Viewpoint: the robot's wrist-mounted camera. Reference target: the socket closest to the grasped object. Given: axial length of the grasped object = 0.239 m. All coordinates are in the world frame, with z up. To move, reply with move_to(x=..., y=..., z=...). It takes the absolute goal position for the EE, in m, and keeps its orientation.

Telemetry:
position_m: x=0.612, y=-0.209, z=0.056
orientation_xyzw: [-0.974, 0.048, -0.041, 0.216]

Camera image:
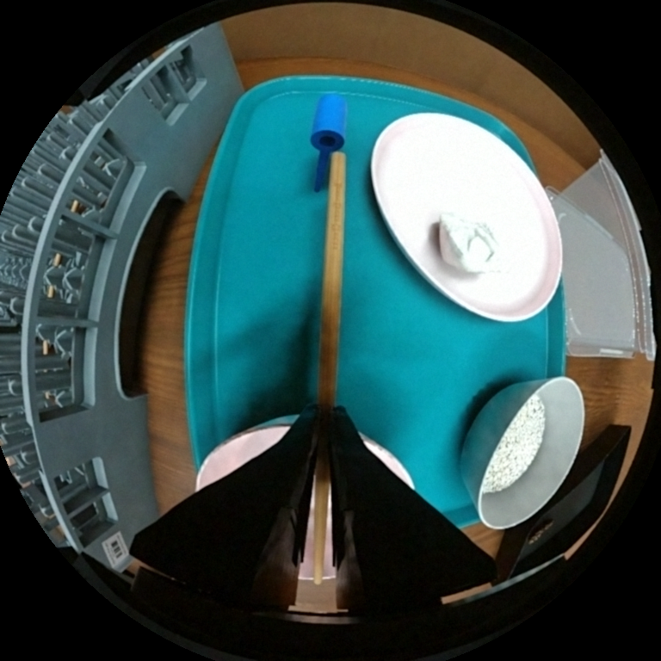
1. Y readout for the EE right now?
-0.209
